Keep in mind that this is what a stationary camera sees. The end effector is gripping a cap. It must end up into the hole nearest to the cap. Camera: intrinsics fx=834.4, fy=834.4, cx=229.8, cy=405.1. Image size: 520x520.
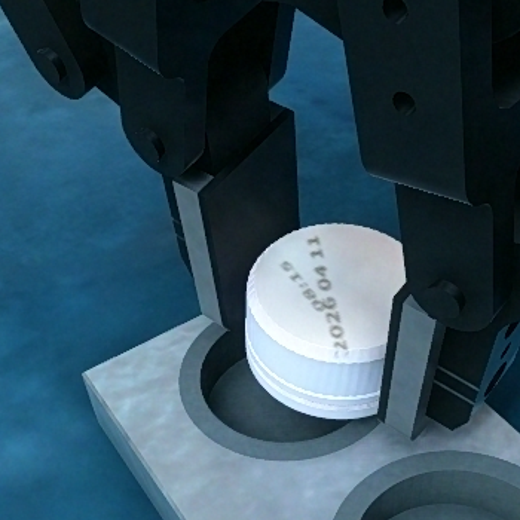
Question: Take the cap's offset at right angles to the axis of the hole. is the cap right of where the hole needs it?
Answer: yes
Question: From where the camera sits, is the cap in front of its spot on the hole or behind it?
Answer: behind
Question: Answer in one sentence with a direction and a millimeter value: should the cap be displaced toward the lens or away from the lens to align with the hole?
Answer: It should be displaced 0.8 mm toward the lens.
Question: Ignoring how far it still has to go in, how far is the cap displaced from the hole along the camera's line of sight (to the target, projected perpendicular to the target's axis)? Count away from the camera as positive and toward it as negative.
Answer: +0.8 mm
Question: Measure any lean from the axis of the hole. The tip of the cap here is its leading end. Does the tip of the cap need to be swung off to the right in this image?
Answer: Yes.
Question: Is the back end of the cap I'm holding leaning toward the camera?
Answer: Yes.
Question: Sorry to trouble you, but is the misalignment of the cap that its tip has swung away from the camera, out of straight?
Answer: Yes
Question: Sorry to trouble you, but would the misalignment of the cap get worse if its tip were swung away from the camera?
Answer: Yes
